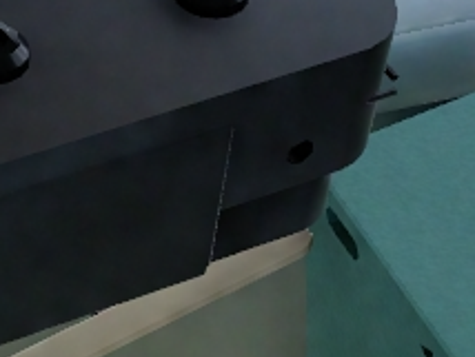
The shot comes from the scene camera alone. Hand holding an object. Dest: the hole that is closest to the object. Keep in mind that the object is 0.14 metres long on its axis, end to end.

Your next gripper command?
Swing the object's back end 4° toward the top of the picture, pivoting on its leading end. Shift the object 0.0017 m toward the bottom of the picture and 0.0064 m toward the viewer. Then push it straight in.
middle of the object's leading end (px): [310, 231]
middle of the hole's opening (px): [342, 233]
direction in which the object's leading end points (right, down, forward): [0.88, -0.43, 0.20]
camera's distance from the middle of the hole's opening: 26.2 cm
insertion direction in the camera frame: [0.91, -0.37, 0.18]
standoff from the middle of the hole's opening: 0.0017 m
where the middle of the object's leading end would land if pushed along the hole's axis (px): [322, 226]
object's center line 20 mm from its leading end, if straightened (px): [168, 288]
